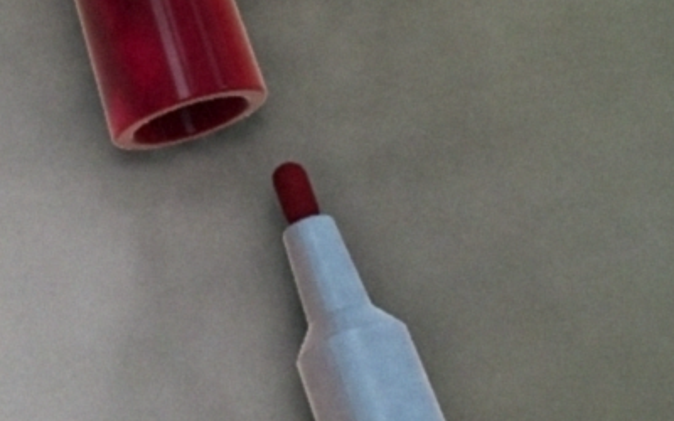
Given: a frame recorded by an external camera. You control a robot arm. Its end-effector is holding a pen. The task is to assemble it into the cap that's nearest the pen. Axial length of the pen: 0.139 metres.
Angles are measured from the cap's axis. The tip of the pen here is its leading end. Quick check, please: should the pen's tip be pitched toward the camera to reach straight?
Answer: Yes
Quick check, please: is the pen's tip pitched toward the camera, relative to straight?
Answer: No
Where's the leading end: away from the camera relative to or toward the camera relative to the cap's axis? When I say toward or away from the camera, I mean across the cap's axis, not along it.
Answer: toward
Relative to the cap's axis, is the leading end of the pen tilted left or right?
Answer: left
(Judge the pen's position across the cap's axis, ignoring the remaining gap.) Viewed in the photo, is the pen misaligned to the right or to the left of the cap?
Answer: Right
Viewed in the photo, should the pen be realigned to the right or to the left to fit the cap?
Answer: Left
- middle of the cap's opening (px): (190, 120)
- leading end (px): (284, 164)
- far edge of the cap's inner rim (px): (196, 133)
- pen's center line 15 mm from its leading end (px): (333, 298)
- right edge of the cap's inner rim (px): (248, 102)
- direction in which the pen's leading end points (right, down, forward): [-0.28, -0.90, 0.34]
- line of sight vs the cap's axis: 76 degrees
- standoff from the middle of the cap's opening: 8 mm
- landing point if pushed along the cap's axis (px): (261, 93)
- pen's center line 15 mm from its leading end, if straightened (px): (329, 305)
